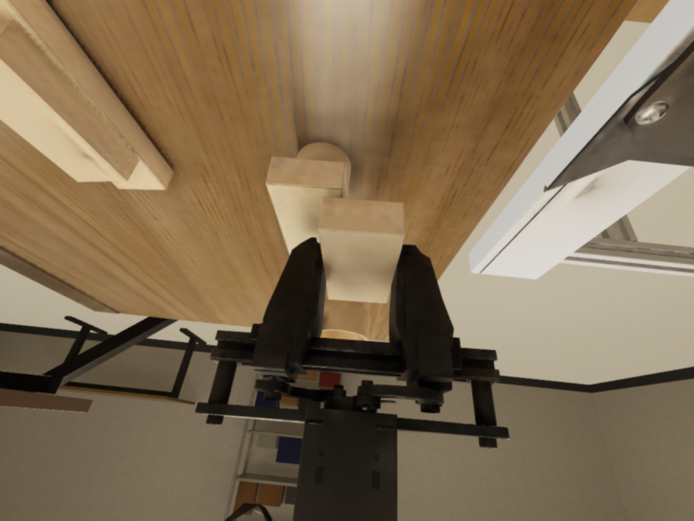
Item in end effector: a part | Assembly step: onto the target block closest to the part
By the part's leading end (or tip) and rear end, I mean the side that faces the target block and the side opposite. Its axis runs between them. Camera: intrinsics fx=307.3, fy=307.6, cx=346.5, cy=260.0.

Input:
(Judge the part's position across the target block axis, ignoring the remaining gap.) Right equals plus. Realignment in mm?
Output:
-22.5 mm
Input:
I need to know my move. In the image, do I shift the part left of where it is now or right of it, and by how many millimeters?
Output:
Left of it, 22.5 mm
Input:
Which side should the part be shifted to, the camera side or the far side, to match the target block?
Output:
The far side, 4.1 mm.
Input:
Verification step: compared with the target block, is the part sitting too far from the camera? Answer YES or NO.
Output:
NO
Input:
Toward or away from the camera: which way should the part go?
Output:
Away from the camera
